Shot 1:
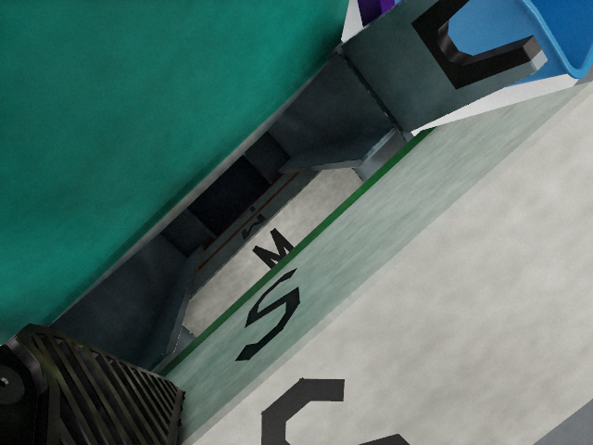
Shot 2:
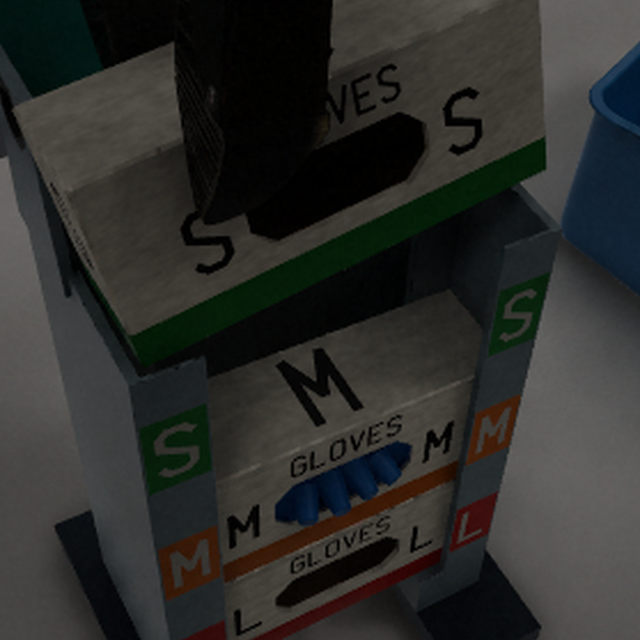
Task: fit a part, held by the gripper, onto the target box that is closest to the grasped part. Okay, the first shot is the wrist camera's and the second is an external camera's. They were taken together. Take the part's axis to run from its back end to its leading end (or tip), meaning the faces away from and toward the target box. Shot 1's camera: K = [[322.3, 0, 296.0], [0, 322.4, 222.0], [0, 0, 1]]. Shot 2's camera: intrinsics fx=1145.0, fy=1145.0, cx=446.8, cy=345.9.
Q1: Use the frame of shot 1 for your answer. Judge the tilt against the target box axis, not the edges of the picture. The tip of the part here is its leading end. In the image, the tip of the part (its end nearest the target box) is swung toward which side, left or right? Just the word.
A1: right
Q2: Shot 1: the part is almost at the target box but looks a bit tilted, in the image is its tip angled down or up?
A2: its tip is angled up.
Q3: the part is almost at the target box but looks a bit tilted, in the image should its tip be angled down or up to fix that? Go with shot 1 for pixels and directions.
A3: its tip should be angled down.
